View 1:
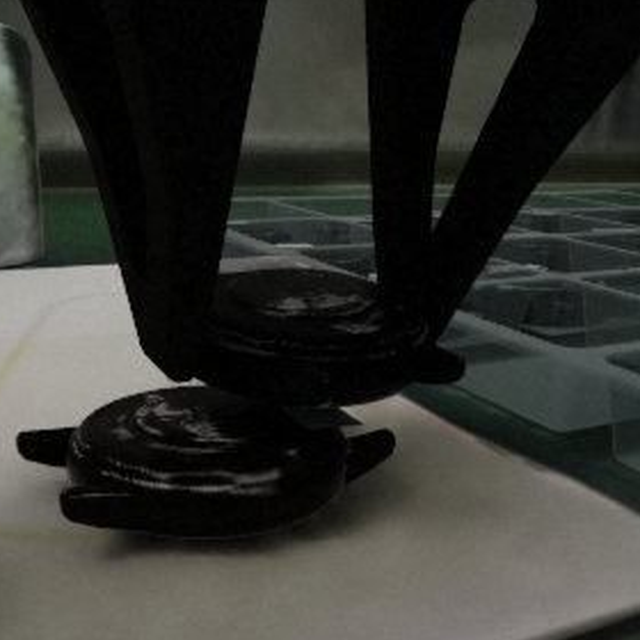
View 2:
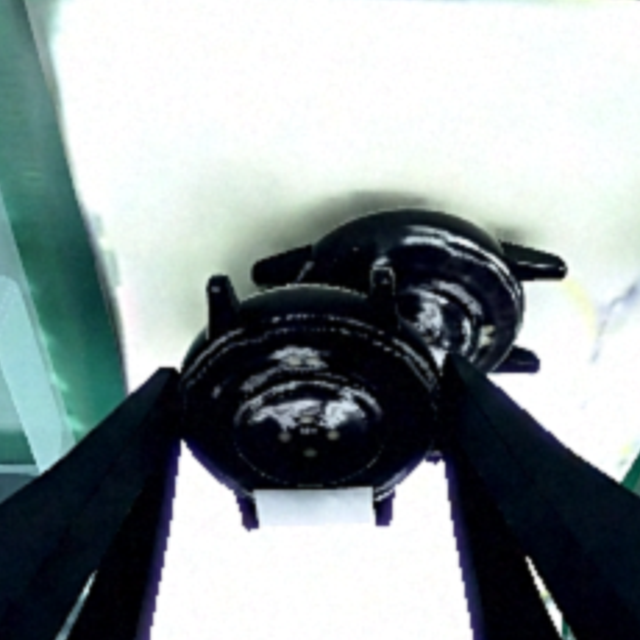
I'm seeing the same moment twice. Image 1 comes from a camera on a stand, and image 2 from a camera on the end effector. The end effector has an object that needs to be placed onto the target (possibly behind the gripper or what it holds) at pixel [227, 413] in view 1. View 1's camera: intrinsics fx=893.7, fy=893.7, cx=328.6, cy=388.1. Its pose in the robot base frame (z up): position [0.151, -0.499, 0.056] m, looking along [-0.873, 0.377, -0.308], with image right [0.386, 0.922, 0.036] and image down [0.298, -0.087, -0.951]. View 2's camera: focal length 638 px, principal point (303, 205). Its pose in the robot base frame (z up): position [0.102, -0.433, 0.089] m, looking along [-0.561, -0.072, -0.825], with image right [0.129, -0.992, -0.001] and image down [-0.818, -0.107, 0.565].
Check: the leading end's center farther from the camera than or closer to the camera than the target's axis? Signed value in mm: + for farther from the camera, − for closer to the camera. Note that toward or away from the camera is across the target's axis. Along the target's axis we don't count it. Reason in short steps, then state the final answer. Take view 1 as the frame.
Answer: View 1: leading end at (295, 358), target at (227, 413)
View 2: leading end at (309, 383), target at (391, 337)
Let g be the gap along the axis, d the offset away from view 1's camera, and s the offset to the right in view 1
s ≈ 11.1 mm
In view 1 it looks 9.5 mm out along the axis: 0.94 g + 0.34 d - 0.01 s = 9.5
In view 2 it looks -15.5 mm across the axis (right is positive): -0.6 d - 0.8 s = -15.5
Solving: g = 6.2 mm, d = 11.0 mm
Answer: 11.0
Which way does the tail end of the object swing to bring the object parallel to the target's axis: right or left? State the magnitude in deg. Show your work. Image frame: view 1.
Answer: Leading end at (295, 358)
10 mm back along its center line: (300, 303)
If it were straight, that would be at (296, 301)
The difference has a component of 3.9 px right
At about 5.94 px/mm, that's 3.9 / 5.94 = 0.7 mm
Its tail end leans asin(0.7 / 10) = 4° that way, so its leading end points left
Answer: 4° left
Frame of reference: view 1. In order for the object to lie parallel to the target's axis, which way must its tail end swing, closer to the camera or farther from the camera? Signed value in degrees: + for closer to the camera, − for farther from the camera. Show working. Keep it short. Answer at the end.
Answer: Leading end at (295, 358)
10 mm back along its center line: (300, 303)
If it were straight, that would be at (296, 301)
The difference has a component of 1.4 px closer to the camera
At about 1.32 px/mm, that's 1.4 / 1.32 = 1.1 mm
Its tail end leans asin(1.1 / 10) = 6° that way, so its leading end points farther from the camera
Answer: -6
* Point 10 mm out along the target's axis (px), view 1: (227, 354)
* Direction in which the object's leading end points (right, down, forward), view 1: [-0.11, 0.91, 0.40]
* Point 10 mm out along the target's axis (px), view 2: (398, 381)
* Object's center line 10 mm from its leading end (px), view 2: (309, 426)
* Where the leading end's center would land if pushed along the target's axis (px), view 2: (309, 356)
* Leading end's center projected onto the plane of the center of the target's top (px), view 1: (294, 393)
